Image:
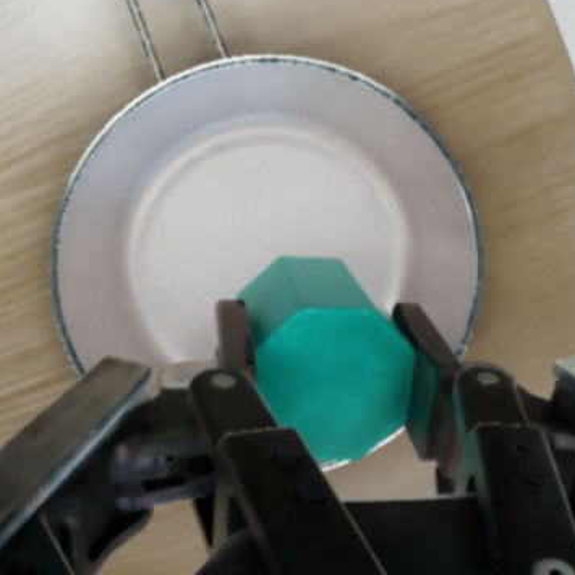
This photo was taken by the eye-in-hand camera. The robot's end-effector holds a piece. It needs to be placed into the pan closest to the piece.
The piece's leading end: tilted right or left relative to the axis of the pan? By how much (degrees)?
Left, 2°
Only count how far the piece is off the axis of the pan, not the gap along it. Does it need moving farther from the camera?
No.
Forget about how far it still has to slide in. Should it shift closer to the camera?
Yes
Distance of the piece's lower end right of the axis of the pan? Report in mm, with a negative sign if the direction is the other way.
+6.8
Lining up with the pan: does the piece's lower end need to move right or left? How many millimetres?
Left, 6.8 mm
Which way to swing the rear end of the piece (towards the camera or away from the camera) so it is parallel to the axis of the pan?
Towards
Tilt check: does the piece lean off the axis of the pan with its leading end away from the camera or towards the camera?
Towards
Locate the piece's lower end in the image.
(305, 322)
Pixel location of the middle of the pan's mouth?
(270, 282)
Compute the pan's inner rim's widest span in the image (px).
417 px
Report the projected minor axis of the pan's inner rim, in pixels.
404 px
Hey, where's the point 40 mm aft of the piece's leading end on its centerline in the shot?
(332, 387)
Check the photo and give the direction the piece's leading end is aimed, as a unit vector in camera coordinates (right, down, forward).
[0.02, -0.26, 0.97]
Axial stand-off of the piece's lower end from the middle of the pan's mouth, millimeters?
Can't tell exactly from nearly end-on: about 23 to 46 mm. A look from the side would help.
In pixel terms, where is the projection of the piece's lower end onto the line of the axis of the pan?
(275, 309)
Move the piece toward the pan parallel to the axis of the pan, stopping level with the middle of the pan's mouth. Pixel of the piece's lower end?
(296, 294)
